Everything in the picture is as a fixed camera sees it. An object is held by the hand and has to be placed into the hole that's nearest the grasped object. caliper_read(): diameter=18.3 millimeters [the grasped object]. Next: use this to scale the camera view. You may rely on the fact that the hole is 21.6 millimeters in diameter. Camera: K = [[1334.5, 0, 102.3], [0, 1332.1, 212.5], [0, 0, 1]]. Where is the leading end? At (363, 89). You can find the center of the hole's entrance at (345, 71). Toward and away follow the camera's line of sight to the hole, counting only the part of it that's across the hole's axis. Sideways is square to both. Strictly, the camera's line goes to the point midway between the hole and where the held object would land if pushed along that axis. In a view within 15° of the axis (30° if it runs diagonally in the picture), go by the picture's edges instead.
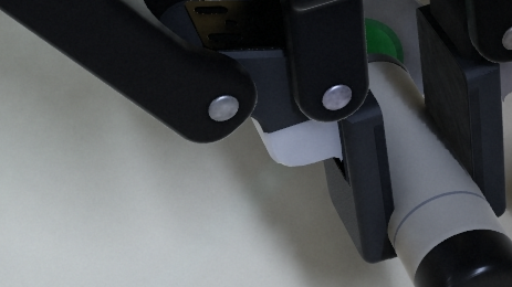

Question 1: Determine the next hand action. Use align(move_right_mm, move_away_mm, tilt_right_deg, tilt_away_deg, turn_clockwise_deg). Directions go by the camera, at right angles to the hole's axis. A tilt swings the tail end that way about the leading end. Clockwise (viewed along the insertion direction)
align(-0.9, -1.7, 3, -4, 0)

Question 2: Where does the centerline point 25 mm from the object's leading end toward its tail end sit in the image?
(409, 169)

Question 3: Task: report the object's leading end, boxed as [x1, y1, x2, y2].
[319, 51, 407, 125]

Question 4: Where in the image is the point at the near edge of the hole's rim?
(321, 35)

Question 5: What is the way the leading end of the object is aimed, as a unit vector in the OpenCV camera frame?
[-0.19, -0.66, 0.72]

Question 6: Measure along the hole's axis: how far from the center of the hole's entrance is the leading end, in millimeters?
6 mm

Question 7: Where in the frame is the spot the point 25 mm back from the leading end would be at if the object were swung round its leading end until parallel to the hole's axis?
(412, 159)

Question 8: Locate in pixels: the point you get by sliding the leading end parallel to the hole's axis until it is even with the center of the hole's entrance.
(353, 74)
